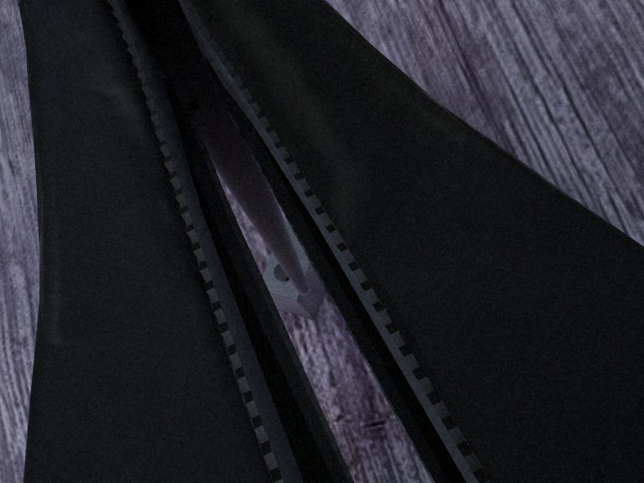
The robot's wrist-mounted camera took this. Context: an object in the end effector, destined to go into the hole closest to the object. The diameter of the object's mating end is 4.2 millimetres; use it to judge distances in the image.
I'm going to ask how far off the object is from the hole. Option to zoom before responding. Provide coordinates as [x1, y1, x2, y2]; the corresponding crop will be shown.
[250, 230, 370, 350]
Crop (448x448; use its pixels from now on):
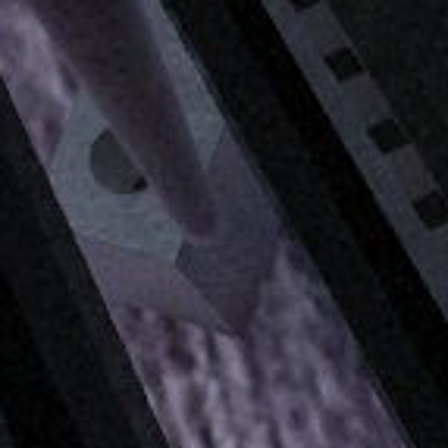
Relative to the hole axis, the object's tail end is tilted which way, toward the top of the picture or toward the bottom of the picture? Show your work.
Leading end at (204, 229)
50 mm back along its center line: (154, 130)
If it were straight, that would be at (73, 65)
The difference has a component of 66.3 px toward the bottom of the picture
At about 12.87 px/mm, that's 66.3 / 12.87 = 5.2 mm
Its tail end leans asin(5.2 / 50) = 6° that way, so its leading end points toward the top of the picture
So: Down
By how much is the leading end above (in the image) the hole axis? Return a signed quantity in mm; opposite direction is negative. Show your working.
Leading end at (204, 229), hole at (125, 157)
Gap along the axis ≈ 0.5 mm
Pushed straight in, it lands at (205, 230)
Its miss has a component of 76.8 px toward the bottom of the picture
Scale that way ≈ 10.48 px/mm
Offset = 76.8 / 10.48 = 7.3 mm
So: -7.3
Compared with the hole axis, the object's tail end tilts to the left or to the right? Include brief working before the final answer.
Leading end at (204, 229)
50 mm back along its center line: (154, 130)
If it were straight, that would be at (73, 65)
The difference has a component of 79.9 px to the right
At about 13.14 px/mm, that's 79.9 / 13.14 = 6.1 mm
Its tail end leans asin(6.1 / 50) = 7° that way, so its leading end points to the left
So: Right
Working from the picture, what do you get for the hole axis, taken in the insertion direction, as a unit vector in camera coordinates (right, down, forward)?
[0.17, 0.31, 0.94]
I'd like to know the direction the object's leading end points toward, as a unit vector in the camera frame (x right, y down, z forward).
[0.05, 0.21, 0.98]
